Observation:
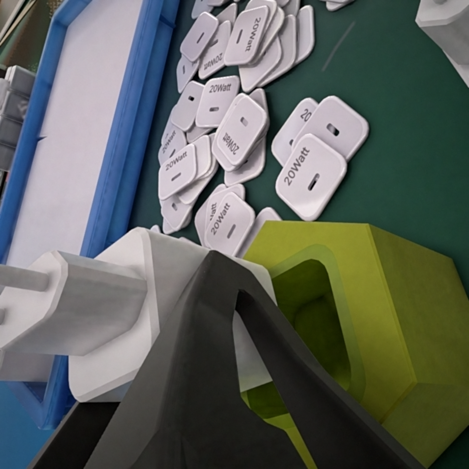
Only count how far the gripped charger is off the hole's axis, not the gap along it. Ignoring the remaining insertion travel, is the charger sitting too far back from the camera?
Yes.
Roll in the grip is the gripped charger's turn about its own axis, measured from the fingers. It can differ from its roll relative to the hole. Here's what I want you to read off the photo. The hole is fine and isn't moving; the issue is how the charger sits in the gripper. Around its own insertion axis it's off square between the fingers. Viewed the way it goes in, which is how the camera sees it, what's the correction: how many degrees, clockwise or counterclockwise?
14 degrees counterclockwise
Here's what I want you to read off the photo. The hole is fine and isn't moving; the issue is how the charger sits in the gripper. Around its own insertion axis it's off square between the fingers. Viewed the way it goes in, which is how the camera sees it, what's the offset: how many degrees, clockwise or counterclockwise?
14 degrees clockwise
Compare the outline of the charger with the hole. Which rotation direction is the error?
Counterclockwise
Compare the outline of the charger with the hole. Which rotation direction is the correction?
Clockwise
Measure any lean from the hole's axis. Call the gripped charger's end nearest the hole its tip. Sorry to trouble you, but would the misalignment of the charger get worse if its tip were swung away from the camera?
Yes
